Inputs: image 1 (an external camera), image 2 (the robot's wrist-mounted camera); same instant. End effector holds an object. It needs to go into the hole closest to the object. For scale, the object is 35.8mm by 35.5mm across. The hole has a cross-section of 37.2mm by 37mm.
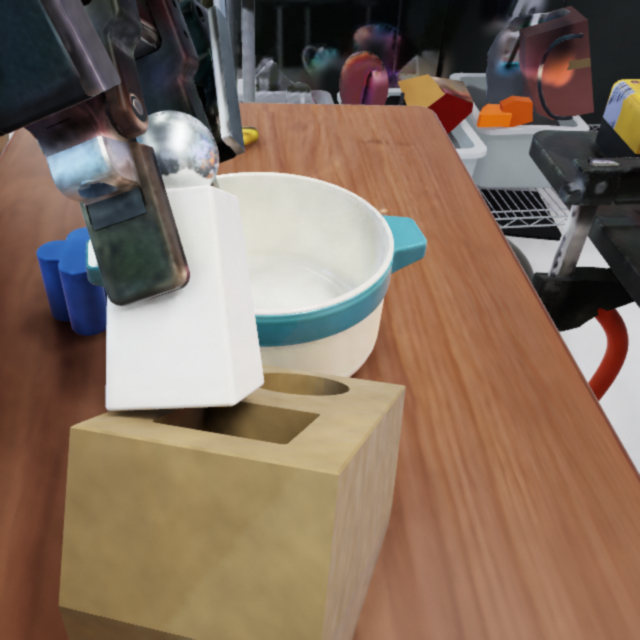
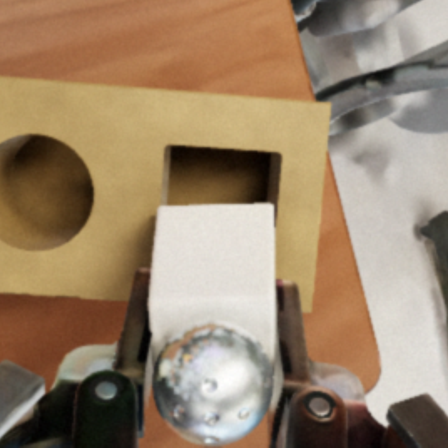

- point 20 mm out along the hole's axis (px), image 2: [220, 217]
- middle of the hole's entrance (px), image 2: [219, 206]
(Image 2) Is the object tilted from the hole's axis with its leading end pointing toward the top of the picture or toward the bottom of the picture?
up
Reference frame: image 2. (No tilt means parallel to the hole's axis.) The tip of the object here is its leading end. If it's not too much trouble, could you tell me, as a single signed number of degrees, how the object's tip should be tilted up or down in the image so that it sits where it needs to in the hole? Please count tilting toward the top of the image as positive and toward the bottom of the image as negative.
-10°
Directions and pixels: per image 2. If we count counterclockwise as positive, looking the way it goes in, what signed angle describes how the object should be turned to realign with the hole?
-6°
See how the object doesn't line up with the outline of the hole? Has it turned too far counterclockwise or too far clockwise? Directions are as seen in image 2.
counterclockwise
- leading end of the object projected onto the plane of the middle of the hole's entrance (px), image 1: [189, 409]
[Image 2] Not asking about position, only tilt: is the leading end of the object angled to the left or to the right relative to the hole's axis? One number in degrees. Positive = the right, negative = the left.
+1
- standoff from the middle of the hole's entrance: 3 mm
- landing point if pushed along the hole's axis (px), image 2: [216, 254]
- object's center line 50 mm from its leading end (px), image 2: [214, 340]
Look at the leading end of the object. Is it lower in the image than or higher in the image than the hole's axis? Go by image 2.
lower
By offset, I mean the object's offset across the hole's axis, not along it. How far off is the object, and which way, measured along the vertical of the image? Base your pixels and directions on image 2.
15 mm toward the bottom
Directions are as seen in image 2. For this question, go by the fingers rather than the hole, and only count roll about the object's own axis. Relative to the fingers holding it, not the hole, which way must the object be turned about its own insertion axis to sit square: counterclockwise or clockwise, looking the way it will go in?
Clockwise
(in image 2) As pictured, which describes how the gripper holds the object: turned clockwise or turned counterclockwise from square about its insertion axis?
It's held turned counterclockwise from square.
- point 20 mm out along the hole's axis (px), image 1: [248, 347]
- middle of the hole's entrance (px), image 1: [241, 417]
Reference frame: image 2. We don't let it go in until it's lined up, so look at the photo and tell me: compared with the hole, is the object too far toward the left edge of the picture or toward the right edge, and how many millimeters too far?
Toward the left edge, 1 mm
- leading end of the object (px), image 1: [190, 397]
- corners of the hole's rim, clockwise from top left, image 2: [164, 143], [282, 152], [272, 268], [156, 260]
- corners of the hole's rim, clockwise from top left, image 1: [149, 421], [206, 396], [321, 414], [286, 445]
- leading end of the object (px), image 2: [216, 257]
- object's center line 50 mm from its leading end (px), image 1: [176, 220]
